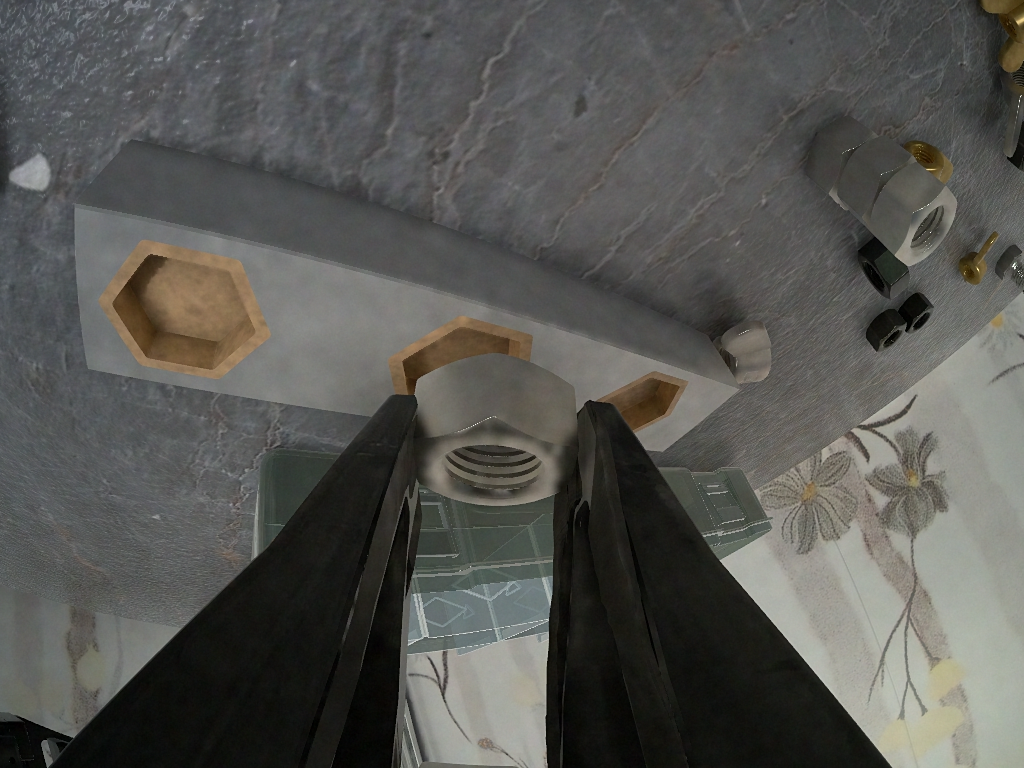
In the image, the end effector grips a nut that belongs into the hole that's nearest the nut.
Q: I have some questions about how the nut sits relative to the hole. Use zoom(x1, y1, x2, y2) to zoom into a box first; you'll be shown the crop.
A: zoom(200, 0, 690, 490)
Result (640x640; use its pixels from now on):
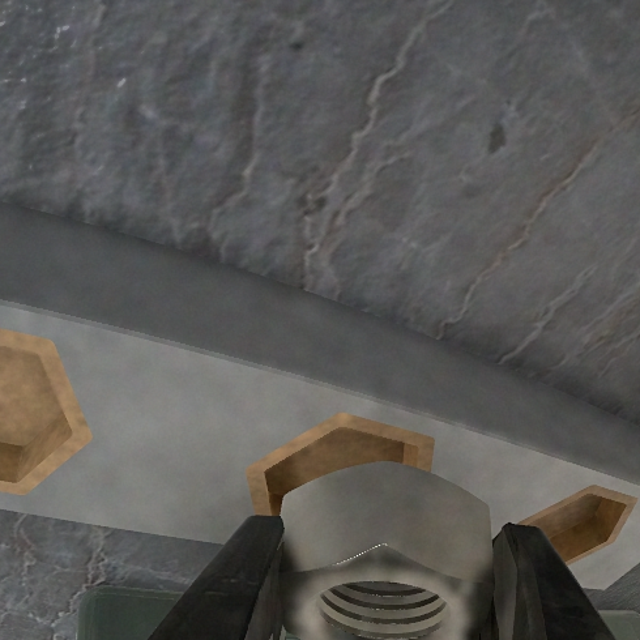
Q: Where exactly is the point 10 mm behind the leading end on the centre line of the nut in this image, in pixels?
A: (381, 597)
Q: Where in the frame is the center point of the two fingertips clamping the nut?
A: (383, 564)
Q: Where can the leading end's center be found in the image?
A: (385, 526)
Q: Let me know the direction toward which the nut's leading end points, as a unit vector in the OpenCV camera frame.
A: [0.02, -0.79, 0.62]
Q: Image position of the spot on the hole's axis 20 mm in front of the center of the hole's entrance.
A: (368, 591)
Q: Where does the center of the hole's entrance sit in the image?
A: (342, 488)
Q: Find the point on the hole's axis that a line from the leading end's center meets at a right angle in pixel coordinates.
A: (370, 599)
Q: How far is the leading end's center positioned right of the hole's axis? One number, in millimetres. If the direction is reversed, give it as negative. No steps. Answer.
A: 4.4
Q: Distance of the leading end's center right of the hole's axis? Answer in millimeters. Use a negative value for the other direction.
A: 4.4
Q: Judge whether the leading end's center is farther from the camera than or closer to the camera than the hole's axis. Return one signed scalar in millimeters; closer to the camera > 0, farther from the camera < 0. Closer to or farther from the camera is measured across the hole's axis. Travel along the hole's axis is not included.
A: 17.5
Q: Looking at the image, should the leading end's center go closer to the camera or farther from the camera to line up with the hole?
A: Farther
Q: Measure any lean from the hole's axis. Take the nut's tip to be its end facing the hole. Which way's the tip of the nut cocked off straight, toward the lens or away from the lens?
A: Away
